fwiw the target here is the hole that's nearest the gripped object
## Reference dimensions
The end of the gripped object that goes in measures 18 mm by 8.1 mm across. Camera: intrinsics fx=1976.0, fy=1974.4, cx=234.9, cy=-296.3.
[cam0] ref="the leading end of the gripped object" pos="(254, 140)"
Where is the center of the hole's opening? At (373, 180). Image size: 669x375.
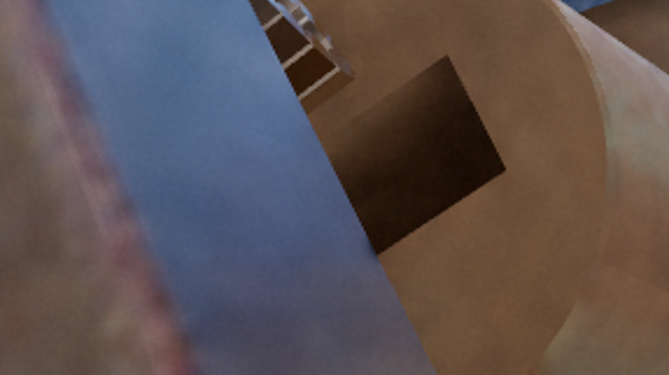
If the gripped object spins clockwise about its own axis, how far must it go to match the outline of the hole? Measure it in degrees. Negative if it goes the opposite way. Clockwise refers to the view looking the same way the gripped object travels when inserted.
7
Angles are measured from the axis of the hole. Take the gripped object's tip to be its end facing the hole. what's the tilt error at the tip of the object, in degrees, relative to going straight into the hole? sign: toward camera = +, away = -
+9°
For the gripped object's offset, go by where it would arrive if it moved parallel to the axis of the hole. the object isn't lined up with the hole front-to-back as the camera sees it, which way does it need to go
back, away from the camera
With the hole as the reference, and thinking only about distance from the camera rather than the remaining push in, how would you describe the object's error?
Closer to the camera than the target
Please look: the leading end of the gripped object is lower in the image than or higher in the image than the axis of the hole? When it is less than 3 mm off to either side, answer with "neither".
neither
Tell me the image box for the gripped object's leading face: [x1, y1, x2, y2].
[150, 46, 362, 235]
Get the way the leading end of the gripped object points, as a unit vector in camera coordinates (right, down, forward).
[0.54, 0.61, 0.58]
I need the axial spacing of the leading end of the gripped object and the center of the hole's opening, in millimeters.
21.2
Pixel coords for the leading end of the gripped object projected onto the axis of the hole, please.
(236, 120)
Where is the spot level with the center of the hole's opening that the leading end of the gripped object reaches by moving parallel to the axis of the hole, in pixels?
(390, 198)
